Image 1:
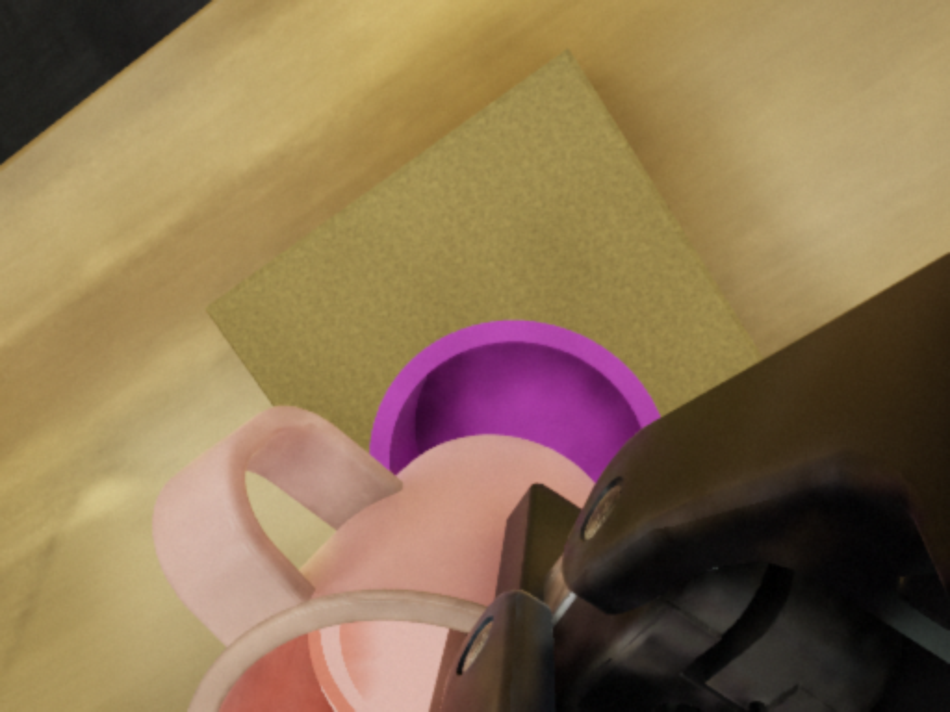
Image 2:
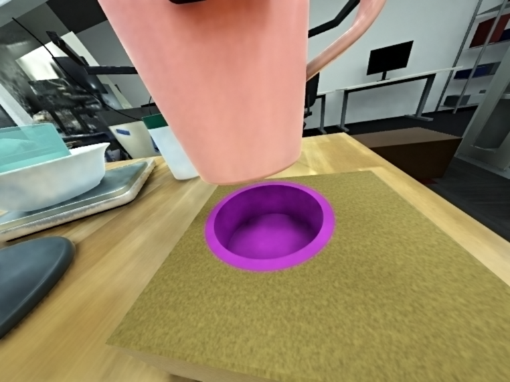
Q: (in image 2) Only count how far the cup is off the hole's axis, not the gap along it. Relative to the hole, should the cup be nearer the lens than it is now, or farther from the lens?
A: Nearer

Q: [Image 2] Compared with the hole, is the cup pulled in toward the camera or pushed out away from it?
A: Pushed out

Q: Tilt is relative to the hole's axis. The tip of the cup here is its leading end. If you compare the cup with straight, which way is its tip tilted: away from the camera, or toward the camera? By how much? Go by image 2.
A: Toward the camera, 5.1 degrees

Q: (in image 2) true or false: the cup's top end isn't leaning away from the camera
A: false

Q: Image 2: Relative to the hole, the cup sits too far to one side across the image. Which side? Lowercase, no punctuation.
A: left

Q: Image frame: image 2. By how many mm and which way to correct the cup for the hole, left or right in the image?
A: 3.4 mm right

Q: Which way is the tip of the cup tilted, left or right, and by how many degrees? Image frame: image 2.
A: Right, 2.6 degrees

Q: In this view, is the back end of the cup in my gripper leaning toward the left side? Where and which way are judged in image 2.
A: Yes

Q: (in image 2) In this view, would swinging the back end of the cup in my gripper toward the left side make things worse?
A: Yes
